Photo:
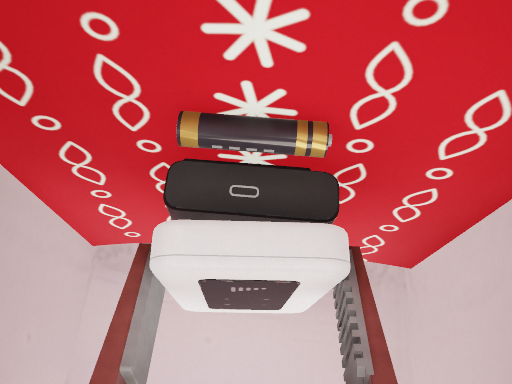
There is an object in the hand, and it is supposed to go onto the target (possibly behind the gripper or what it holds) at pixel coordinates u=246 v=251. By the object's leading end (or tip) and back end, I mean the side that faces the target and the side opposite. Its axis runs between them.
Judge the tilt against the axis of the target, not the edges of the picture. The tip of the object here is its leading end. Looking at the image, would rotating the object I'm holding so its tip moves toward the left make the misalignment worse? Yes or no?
Yes
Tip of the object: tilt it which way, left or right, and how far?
4.3° to the right
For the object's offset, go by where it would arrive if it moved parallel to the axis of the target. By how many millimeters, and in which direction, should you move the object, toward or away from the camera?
3 mm away from the camera
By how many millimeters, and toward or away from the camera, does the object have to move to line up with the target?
3 mm away from the camera.
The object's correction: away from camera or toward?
Away from the camera.
